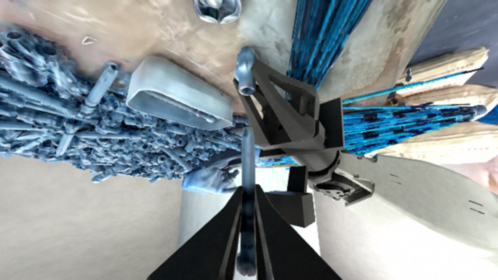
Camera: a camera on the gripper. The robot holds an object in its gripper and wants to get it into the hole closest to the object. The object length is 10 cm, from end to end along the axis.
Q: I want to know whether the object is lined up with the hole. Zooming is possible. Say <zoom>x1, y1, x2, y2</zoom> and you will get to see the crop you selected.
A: <zoom>190, 80, 300, 190</zoom>
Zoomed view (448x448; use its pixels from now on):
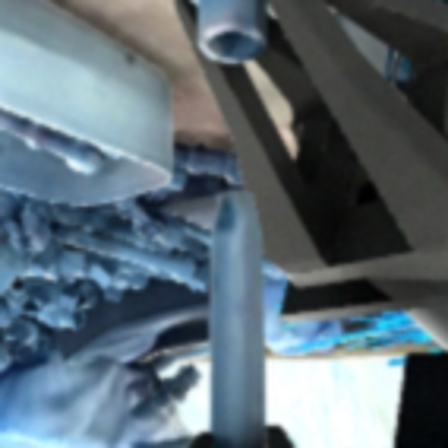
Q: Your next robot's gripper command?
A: It's lined up and straight, so push it straight in.
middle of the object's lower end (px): (236, 195)
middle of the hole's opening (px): (232, 45)
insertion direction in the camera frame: [-0.01, -0.97, 0.25]
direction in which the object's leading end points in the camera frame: [-0.01, -0.98, 0.22]
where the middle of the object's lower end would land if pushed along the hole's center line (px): (234, 44)
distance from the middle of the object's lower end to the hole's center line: 0.6 mm
